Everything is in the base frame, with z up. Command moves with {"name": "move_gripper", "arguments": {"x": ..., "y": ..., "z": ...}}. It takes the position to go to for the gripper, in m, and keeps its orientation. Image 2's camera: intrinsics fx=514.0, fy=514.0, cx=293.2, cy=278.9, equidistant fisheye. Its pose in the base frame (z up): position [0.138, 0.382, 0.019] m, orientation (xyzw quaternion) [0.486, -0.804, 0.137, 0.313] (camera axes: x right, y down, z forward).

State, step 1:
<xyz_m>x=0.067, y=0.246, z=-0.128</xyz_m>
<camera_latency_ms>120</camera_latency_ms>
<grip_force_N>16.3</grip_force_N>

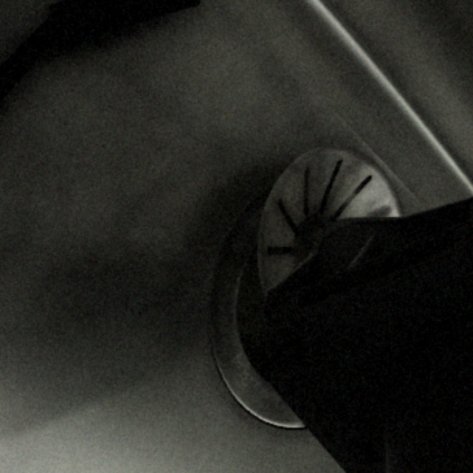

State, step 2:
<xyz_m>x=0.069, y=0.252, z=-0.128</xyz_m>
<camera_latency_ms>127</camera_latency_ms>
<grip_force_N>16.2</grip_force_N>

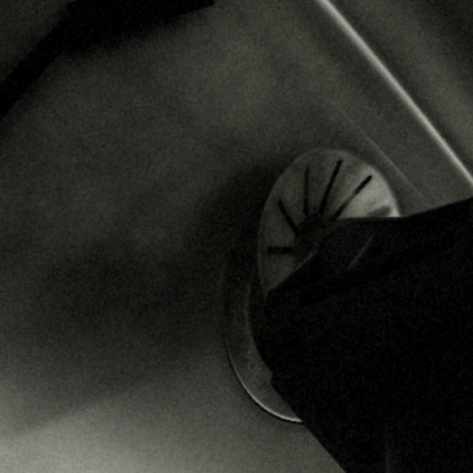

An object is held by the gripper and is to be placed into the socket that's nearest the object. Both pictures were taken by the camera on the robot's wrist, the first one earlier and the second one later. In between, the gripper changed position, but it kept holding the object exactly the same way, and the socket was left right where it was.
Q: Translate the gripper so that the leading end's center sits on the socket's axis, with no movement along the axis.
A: {"name": "move_gripper", "arguments": {"x": 0.039, "y": 0.247, "z": -0.128}}

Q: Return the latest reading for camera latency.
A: 127 ms

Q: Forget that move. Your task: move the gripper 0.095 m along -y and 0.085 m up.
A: {"name": "move_gripper", "arguments": {"x": 0.069, "y": 0.157, "z": -0.043}}

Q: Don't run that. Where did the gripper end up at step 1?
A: x=0.067, y=0.246, z=-0.128
